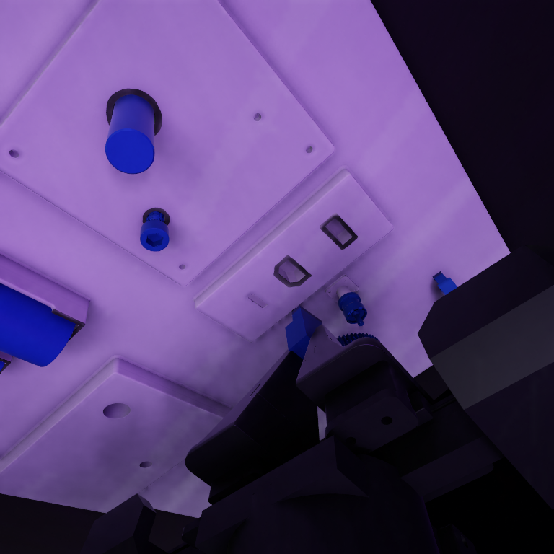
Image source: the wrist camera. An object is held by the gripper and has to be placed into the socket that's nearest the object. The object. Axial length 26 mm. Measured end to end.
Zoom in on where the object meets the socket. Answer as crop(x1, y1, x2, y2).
crop(210, 230, 340, 360)
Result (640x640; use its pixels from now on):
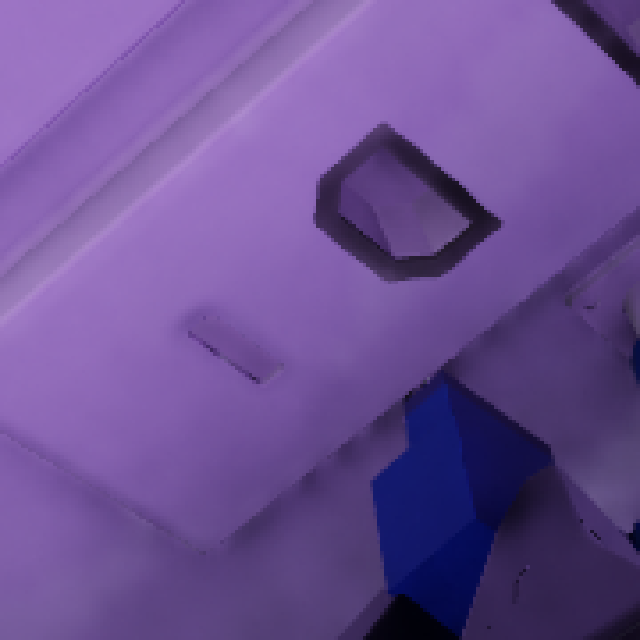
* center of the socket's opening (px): (398, 213)
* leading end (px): (471, 431)
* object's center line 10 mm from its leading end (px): (484, 493)
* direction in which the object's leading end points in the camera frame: [-0.08, -0.56, 0.83]
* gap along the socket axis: 0.036 m
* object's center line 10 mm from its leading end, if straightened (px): (498, 497)
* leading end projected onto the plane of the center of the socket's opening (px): (385, 228)

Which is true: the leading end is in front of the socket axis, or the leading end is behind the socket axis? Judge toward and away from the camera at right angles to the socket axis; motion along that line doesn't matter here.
behind

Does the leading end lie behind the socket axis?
yes

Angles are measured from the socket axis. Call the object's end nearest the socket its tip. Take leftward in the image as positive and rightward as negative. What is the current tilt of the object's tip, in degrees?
-7°

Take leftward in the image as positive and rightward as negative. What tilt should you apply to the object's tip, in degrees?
7°

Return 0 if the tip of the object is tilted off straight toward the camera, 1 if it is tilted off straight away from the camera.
1

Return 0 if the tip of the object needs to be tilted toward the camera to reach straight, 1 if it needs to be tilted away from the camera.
0
